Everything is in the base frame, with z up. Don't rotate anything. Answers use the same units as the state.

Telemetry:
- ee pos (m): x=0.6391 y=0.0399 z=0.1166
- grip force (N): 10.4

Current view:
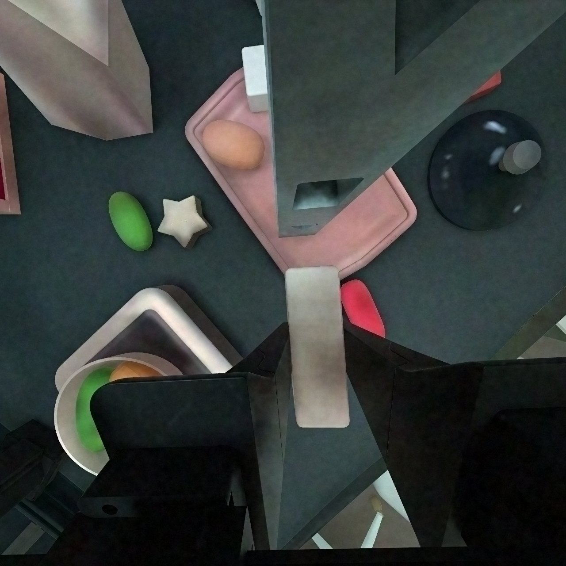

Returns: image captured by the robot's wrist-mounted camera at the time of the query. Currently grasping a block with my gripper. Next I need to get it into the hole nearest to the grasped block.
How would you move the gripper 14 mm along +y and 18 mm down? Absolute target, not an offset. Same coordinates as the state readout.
x=0.6391 y=0.0539 z=0.0986
